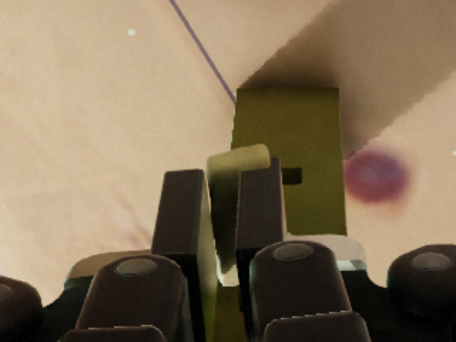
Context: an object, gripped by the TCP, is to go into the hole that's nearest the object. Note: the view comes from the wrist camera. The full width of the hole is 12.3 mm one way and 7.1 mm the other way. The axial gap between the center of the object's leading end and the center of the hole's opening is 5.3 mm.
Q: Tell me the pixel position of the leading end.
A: (246, 280)

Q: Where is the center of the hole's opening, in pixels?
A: (269, 302)

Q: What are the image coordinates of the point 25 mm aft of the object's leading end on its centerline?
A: (237, 164)

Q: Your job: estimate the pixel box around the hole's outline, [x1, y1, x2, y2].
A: [237, 289, 303, 314]

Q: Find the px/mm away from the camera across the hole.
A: 3.4

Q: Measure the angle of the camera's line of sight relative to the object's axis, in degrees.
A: 51°

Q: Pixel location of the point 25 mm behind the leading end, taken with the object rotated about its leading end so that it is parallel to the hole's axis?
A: (239, 162)

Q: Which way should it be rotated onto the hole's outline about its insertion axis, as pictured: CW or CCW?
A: CW

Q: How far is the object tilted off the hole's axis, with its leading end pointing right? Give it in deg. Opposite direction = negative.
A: 1

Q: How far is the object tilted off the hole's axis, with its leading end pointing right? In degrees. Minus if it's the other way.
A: 1
